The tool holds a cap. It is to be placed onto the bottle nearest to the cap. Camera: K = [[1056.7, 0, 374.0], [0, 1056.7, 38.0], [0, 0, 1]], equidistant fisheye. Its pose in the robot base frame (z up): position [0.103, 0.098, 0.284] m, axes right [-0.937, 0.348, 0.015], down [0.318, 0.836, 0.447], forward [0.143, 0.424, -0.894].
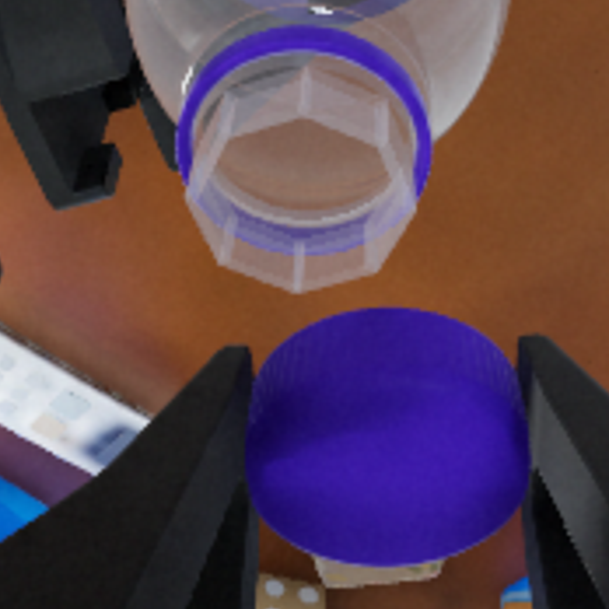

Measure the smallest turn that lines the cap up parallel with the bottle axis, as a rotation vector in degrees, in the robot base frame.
[-3, 1, 0]

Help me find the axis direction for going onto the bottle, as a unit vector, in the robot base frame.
[0.00, 0.00, -1.00]

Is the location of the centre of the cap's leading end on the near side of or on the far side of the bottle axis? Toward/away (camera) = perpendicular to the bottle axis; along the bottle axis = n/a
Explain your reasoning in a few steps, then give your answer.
Leading end at x=385, y=410, bottle at x=300, y=205
Gap along the axis ≈ 10.2 mm
Pushed straight on, it lands at x=383, y=347
Its miss has a component of 139.9 px to the far side
Scale that way ≈ 6.91 px/mm
Offset = 139.9 / 6.91 = 20.2 mm
Answer: Far side

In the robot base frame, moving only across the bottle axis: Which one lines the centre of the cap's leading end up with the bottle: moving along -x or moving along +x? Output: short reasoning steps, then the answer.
Move right ≈ -9.4 mm, along [-0.93, 0.37, 0.00]
Move to the far side ≈ -20.3 mm, along [0.37, 0.93, 0.00]
x: -9.4 × -0.93 + -20.3 × 0.37 = 1.2 mm
Answer: +x

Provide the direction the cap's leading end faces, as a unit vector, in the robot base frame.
[0.02, 0.05, -1.00]

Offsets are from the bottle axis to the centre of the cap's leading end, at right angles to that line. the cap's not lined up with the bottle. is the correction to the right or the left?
to the left

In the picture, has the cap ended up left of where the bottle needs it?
No
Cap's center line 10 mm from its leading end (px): x=388, y=476
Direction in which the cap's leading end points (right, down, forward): [-0.02, -0.40, 0.92]
